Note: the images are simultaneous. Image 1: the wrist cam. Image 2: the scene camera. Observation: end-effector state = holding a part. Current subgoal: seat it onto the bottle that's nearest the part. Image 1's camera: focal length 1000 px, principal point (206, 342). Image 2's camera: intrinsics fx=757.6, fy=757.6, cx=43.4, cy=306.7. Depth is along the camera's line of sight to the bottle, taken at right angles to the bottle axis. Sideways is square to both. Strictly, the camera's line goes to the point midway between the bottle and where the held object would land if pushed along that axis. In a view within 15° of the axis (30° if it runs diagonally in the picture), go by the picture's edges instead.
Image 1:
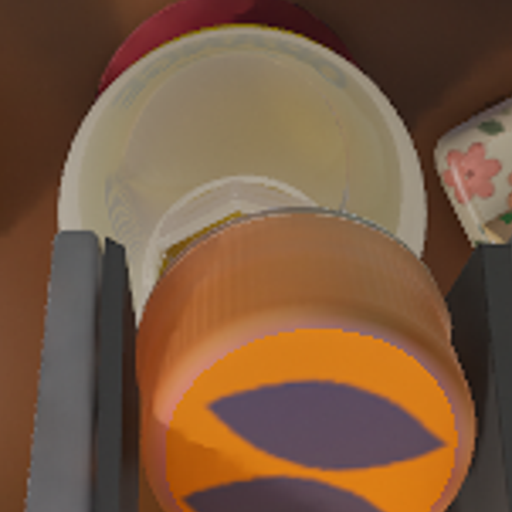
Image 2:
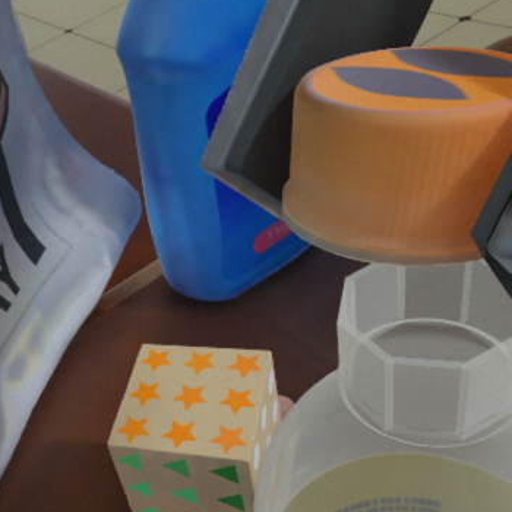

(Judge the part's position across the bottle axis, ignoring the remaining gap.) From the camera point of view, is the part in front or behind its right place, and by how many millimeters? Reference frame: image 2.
Behind, 2 mm
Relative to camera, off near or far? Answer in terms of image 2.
Far
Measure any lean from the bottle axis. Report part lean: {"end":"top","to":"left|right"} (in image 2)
{"end":"top","to":"right"}
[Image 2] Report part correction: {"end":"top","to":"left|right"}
{"end":"top","to":"left"}
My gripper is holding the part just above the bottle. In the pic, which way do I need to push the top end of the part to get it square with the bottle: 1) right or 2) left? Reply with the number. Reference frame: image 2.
2
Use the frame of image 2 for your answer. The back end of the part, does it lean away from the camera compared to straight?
Yes
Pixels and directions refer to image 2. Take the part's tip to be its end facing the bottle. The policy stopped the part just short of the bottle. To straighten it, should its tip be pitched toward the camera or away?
Its tip should be pitched away from the camera.
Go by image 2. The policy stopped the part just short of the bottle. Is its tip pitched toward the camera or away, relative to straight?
Its tip is pitched toward the camera.
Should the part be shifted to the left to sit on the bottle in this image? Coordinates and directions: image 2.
No
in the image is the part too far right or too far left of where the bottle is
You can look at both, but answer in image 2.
too far left
